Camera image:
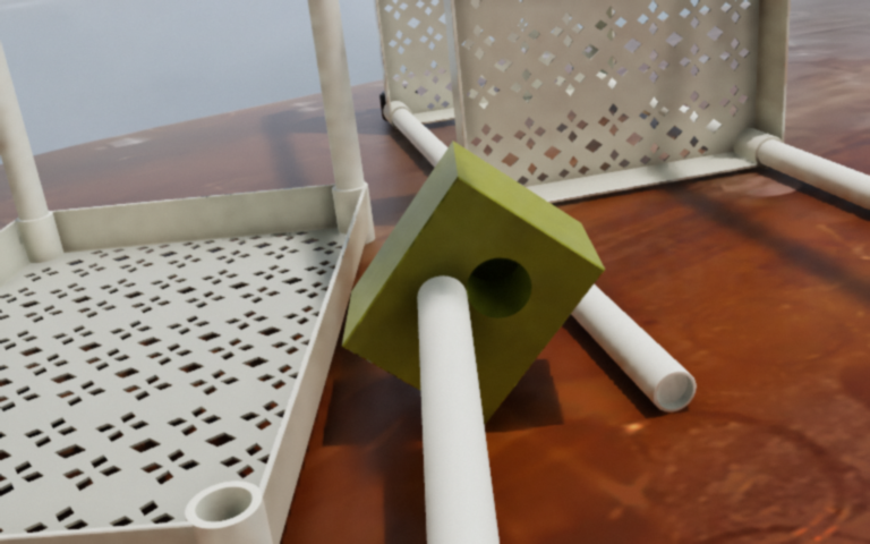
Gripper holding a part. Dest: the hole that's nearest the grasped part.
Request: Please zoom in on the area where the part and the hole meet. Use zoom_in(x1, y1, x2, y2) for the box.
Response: zoom_in(290, 140, 560, 410)
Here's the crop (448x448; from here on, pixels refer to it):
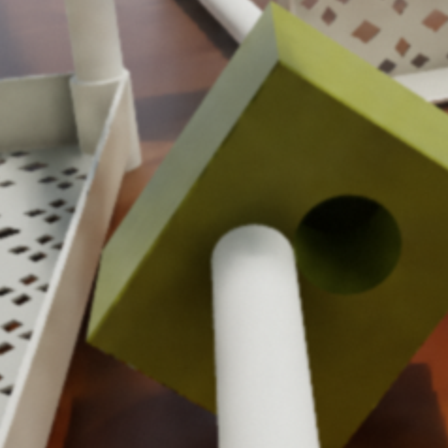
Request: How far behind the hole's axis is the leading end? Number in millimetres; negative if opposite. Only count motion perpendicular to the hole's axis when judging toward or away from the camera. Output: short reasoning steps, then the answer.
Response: Leading end at [252, 259], hole at [347, 245]
Gap along the axis ≈ 6.7 mm
Pushed straight in, it lands at [252, 245]
Its miss has a component of 12.2 px toward the viewer
Scale that way ≈ 4.75 px/mm
Offset = 12.2 / 4.75 = 2.6 mm
Final answer: -2.6
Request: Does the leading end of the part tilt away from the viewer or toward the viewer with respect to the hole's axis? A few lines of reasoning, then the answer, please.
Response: If it were straight, the part would be seen about 23° from end-on
It's seen about 32° from end-on
Its rear end leans 32 - 23 = 9° away from the viewer, so its leading end points toward the viewer
Final answer: Toward
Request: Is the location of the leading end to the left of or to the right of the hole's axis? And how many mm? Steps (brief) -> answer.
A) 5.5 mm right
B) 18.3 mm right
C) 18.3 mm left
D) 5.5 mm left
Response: Leading end at [252, 259], hole at [347, 245]
Gap along the axis ≈ 6.7 mm
Pushed straight in, it lands at [252, 245]
Its miss has a component of 94.6 px to the left
Scale that way ≈ 5.16 px/mm
Offset = 94.6 / 5.16 = 18.3 mm
Final answer: C
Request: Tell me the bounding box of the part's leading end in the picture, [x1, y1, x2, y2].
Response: [212, 224, 294, 294]
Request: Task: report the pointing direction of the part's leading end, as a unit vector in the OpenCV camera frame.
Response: [-0.04, -0.50, 0.86]
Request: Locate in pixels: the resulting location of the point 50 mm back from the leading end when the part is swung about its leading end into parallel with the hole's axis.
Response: [260, 385]
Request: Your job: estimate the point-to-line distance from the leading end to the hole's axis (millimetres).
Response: 18.5 mm
